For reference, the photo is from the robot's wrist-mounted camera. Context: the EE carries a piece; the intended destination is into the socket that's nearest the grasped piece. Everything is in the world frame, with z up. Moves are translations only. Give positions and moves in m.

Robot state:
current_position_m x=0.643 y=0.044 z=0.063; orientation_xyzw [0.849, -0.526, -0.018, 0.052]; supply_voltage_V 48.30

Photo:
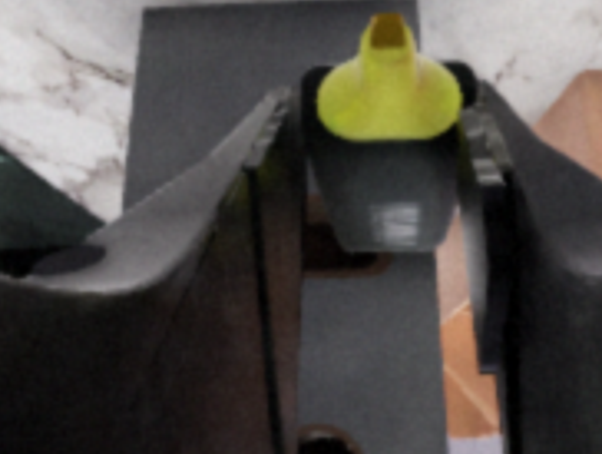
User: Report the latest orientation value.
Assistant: [0.849, -0.526, -0.018, 0.052]
